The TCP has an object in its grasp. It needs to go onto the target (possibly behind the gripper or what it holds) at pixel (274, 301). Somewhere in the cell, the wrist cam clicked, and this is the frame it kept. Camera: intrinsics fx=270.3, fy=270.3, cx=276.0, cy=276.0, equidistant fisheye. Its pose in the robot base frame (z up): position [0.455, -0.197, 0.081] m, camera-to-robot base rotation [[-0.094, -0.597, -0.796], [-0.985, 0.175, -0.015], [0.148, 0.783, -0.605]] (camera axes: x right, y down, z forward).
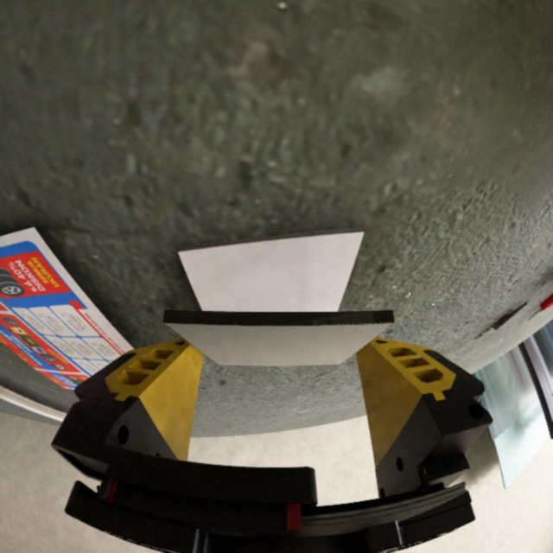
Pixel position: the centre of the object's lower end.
(279, 342)
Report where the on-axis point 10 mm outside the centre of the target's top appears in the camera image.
(277, 317)
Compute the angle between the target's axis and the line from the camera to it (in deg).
57.9
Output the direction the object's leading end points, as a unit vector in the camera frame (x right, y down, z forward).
[0.00, -0.89, 0.46]
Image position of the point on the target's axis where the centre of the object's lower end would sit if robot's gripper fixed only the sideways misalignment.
(281, 342)
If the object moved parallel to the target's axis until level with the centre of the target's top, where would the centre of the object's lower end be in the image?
(272, 301)
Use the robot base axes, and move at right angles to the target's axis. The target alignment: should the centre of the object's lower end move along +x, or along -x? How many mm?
0.1 mm -x
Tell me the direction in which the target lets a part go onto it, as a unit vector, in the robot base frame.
[0.00, 0.00, -1.00]
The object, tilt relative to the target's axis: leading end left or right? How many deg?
9.0° right
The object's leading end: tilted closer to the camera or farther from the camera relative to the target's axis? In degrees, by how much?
9.9° closer
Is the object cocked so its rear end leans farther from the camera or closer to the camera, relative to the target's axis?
farther
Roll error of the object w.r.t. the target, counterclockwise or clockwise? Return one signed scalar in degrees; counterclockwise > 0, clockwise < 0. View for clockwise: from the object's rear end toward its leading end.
1.4
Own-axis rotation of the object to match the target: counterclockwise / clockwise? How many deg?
1.4° clockwise
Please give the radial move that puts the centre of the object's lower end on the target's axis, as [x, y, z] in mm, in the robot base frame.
[-0.1, -0.9, 0.0]
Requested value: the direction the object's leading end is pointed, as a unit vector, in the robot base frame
[0.17, -0.16, -0.97]
